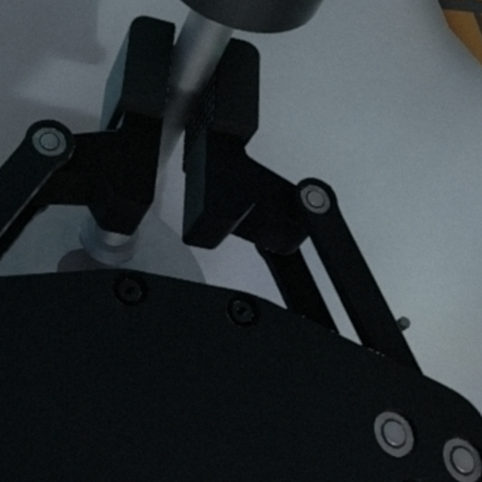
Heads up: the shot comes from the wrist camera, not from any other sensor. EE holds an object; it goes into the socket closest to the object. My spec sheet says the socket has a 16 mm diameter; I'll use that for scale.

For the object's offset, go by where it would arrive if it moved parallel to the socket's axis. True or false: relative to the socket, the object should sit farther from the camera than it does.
False
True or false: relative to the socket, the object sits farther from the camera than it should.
True
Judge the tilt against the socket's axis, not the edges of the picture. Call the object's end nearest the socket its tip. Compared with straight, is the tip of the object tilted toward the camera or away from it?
The tip is tilted 9° away from the camera.
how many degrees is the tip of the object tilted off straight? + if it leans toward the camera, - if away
-9°
